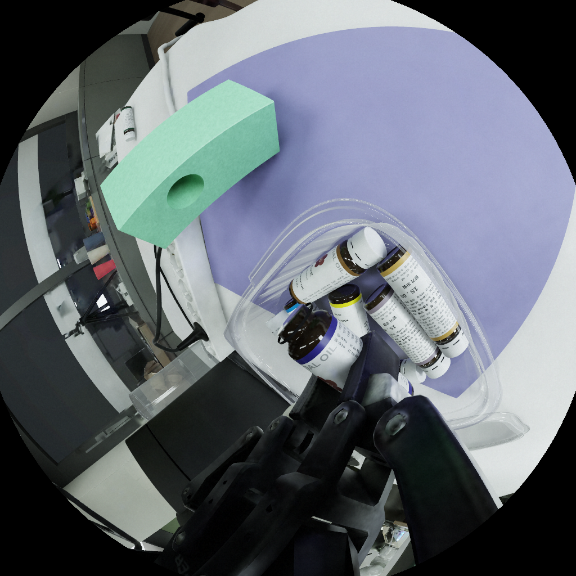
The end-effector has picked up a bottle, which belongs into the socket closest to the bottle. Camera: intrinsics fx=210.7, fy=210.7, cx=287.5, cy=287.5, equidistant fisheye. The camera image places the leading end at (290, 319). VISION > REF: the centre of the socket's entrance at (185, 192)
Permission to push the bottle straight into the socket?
Not yet. Tilt the bottle's back end 9 degrees to the left and 7 degrees toward the viewer, pivoting on its leading end. Move the bottle 1.5 mm to the right and 15.0 mm away from the viewer. Then push it straight in.
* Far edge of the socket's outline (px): (193, 202)
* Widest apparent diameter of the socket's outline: 43 px
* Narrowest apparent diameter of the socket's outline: 27 px
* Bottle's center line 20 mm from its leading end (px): (327, 348)
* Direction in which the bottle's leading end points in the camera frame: [-0.77, -0.64, -0.07]
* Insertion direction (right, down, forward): [-0.66, -0.74, 0.07]
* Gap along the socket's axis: 91.6 mm
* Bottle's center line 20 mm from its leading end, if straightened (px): (323, 355)
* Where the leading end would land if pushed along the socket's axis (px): (172, 180)
